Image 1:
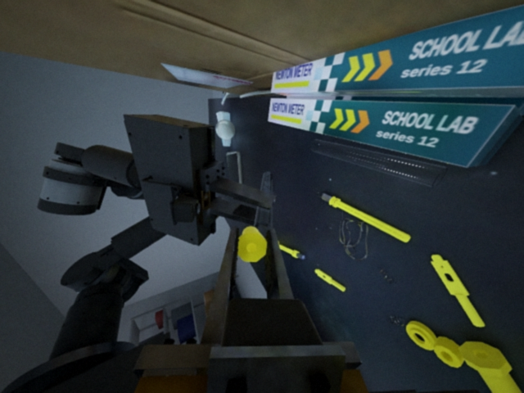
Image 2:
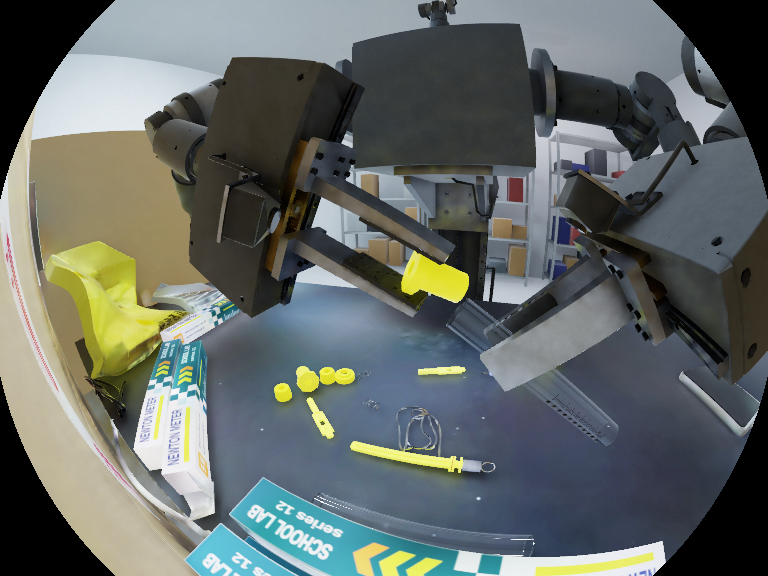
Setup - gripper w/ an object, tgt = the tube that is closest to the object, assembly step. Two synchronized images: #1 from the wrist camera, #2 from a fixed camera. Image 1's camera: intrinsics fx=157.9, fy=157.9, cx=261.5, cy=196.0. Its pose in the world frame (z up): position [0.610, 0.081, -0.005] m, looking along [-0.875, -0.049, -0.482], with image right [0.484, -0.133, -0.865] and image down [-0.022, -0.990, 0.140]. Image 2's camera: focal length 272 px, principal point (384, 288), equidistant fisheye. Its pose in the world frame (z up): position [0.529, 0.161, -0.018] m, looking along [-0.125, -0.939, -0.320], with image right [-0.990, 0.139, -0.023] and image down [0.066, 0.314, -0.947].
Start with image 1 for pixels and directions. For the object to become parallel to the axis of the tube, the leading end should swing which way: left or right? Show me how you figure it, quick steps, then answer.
Leading end at (250, 234)
20 mm back along its center line: (251, 243)
If it were straight, that would be at (247, 250)
The difference has a component of 2.8 px right
At about 1.21 px/mm, that's 2.8 / 1.21 = 2.3 mm
Its rear end leans asin(2.3 / 20) = 7° that way, so its leading end points left
Final answer: right

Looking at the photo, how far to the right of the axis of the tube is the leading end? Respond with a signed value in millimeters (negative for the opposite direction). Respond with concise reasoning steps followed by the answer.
Leading end at (250, 234), tube at (262, 230)
Gap along the axis ≈ 6.0 mm
Pushed straight in, it lands at (251, 230)
Its miss has a component of 11.4 px left
Scale that way ≈ 1.02 px/mm
Offset = 11.4 / 1.02 = 11.2 mm
Final answer: -11.2

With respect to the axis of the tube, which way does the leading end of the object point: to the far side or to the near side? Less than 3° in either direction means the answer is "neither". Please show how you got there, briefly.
If it were straight, the object would be seen about 43° from end-on
It's seen about 21° from end-on
Its rear end leans 43 - 21 = 22° to the near side, so its leading end points to the far side
Final answer: far side
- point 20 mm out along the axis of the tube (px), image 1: (261, 246)
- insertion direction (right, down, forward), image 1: [0.06, -0.48, 0.87]
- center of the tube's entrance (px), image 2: (456, 311)
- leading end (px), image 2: (460, 288)
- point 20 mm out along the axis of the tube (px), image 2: (426, 288)
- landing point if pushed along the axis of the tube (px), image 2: (470, 295)

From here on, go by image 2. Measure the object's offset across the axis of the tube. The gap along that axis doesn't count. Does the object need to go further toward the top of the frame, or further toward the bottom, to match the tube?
Further toward the bottom

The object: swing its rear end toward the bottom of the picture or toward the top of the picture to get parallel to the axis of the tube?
up

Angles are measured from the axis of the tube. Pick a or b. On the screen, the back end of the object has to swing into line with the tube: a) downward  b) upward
b
